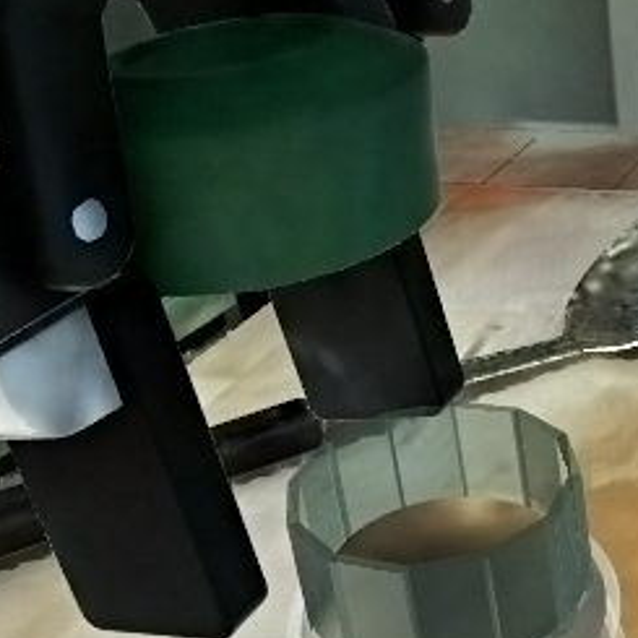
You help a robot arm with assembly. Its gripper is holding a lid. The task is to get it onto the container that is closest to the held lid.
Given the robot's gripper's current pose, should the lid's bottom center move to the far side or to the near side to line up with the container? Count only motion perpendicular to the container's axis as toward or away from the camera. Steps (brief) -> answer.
Bottom at [260, 219], container at [430, 477]
Gap along the axis ≈ 33.5 mm
Pushed straight on, it lands at [316, 479]
Its miss has a component of 21.7 px to the far side
Scale that way ≈ 4.63 px/mm
Offset = 21.7 / 4.63 = 4.7 mm
So: near side
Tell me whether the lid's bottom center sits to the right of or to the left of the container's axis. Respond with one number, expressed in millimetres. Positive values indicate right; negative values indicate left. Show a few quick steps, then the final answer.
Bottom at [260, 219], container at [430, 477]
Gap along the axis ≈ 33.5 mm
Pushed straight on, it lands at [316, 479]
Its miss has a component of 112.8 px left
Scale that way ≈ 8.55 px/mm
Offset = 112.8 / 8.55 = 13.2 mm
So: -13.2
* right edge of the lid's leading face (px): [440, 187]
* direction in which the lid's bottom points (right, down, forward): [0.14, 0.92, 0.37]
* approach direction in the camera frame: [0.15, 0.92, 0.37]
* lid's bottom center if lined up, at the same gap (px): [384, 210]
